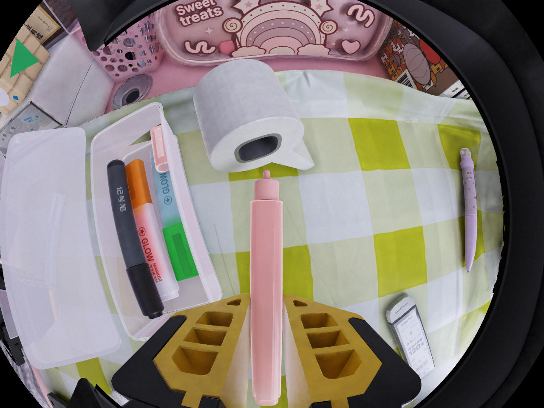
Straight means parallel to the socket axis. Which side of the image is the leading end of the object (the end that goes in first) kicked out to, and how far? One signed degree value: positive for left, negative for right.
-20°
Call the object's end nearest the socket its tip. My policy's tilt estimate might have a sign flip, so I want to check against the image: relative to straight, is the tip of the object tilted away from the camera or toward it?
The tip is tilted away from the camera.
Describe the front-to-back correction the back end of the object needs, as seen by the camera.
Leaning away from the camera
